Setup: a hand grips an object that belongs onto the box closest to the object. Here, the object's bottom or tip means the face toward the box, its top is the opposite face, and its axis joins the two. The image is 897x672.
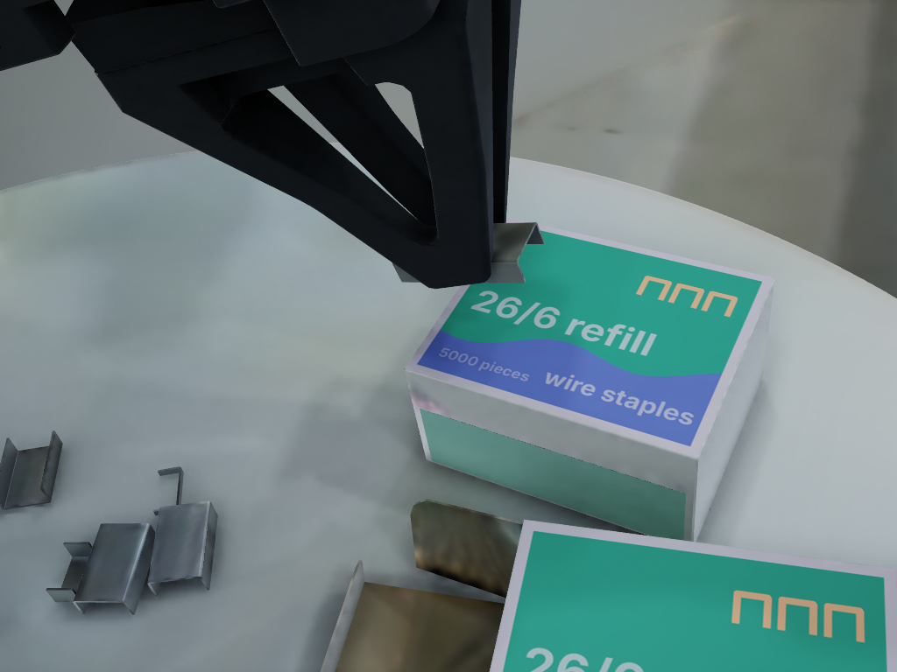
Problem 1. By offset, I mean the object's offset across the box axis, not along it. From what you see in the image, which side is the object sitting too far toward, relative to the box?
The left
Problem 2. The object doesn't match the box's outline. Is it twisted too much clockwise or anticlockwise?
anticlockwise
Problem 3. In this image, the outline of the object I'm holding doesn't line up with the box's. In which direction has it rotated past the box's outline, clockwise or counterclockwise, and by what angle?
Counterclockwise, 4.7°.
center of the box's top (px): (590, 322)
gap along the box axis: 15.6 mm
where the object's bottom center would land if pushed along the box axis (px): (480, 313)
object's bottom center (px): (472, 262)
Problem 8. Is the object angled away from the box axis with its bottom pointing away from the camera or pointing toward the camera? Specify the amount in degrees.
toward, 3.9°
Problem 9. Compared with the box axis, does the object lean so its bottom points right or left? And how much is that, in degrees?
right, 13.0°
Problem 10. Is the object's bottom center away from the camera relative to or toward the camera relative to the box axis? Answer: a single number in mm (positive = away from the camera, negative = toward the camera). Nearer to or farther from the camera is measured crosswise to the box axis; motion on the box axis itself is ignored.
+6.4
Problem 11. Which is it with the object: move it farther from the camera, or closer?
Move it closer to the camera, 6.4 mm.
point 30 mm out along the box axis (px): (585, 217)
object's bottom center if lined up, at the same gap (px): (587, 270)
